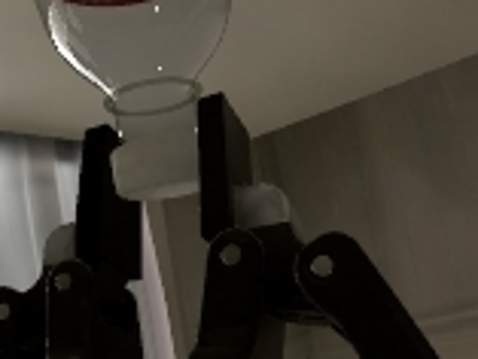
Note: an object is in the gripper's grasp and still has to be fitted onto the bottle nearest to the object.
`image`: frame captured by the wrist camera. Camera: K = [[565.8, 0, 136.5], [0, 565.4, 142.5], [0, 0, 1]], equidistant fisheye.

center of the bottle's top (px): (159, 134)
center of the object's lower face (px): (163, 147)
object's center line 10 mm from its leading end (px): (169, 184)
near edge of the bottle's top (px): (157, 121)
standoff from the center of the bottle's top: 0.46 cm
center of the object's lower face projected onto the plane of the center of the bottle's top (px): (160, 130)
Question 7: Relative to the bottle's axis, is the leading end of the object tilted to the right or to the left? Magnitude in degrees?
0°
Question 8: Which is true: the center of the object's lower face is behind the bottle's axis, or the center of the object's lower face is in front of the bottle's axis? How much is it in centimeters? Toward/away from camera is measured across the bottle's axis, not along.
Can't tell exactly from this view: somewhere between 0.80 cm in front and 0.50 cm behind. I'd look again from closer, or from another side.
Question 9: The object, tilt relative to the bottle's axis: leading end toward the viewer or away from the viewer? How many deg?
toward, 1°
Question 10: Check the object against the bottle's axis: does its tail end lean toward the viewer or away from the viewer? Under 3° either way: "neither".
neither
